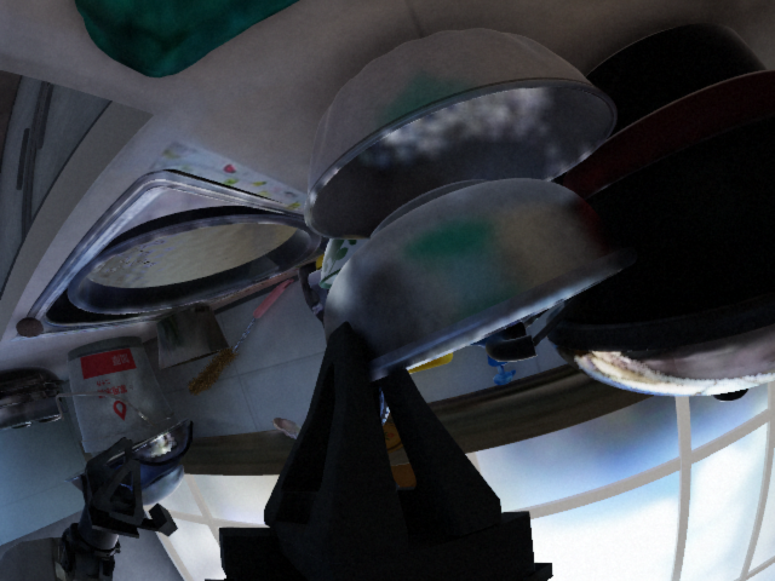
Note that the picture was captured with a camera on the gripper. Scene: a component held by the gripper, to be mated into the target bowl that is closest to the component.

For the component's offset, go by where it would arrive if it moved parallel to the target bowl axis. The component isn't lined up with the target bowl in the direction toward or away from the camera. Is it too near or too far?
Too near
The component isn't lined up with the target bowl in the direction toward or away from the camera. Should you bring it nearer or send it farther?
Farther
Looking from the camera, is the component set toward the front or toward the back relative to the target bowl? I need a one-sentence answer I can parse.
It is set toward the front.
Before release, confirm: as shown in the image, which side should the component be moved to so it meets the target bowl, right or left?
Right
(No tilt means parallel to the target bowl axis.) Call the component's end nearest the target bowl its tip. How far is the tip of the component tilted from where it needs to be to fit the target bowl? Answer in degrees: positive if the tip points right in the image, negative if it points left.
-7°
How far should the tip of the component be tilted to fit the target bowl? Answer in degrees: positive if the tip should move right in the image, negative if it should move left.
+7°
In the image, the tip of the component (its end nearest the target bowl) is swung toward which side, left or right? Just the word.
left
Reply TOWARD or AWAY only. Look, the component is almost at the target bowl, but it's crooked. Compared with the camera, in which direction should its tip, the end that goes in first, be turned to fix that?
TOWARD
